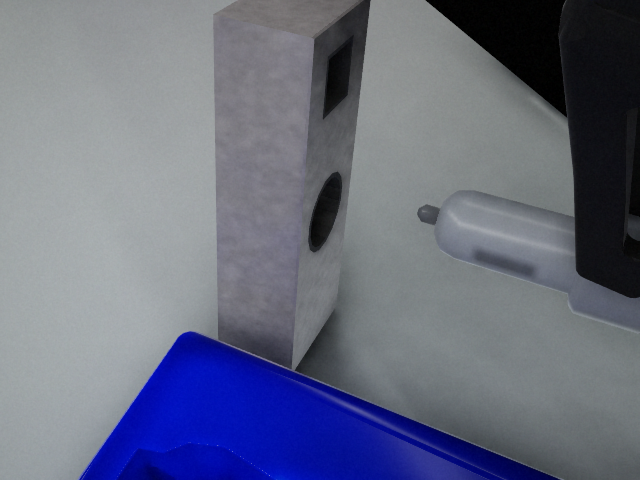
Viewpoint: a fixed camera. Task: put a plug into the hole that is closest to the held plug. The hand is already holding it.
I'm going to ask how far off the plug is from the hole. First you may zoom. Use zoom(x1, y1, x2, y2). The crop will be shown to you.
zoom(250, 0, 600, 350)
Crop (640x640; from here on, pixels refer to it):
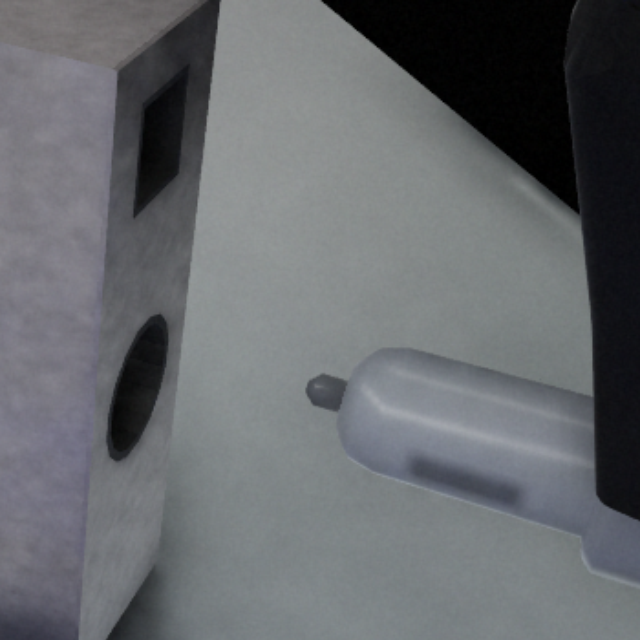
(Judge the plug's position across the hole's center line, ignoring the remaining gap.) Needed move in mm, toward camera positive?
6.7 mm
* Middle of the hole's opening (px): (138, 388)
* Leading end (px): (307, 386)
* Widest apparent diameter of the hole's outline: 132 px
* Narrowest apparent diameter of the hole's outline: 38 px
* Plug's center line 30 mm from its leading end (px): (516, 446)
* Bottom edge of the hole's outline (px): (119, 452)
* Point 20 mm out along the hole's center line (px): (270, 428)
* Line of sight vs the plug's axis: 80°
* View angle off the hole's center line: 73°
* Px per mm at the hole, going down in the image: 7.0
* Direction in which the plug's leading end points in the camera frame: [-0.92, -0.29, 0.28]
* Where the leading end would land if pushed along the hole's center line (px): (165, 344)
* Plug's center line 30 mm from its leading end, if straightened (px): (516, 448)
